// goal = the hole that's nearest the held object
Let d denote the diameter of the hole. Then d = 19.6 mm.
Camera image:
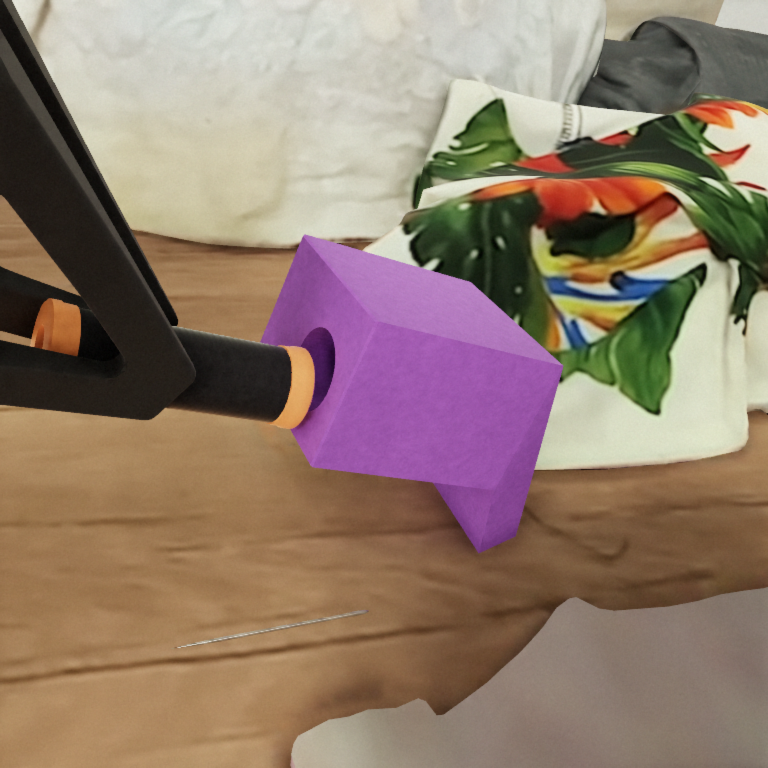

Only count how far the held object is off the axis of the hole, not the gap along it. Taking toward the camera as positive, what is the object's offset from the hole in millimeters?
-3 mm

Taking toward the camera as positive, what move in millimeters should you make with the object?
3 mm

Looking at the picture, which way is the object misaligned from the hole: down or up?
Down
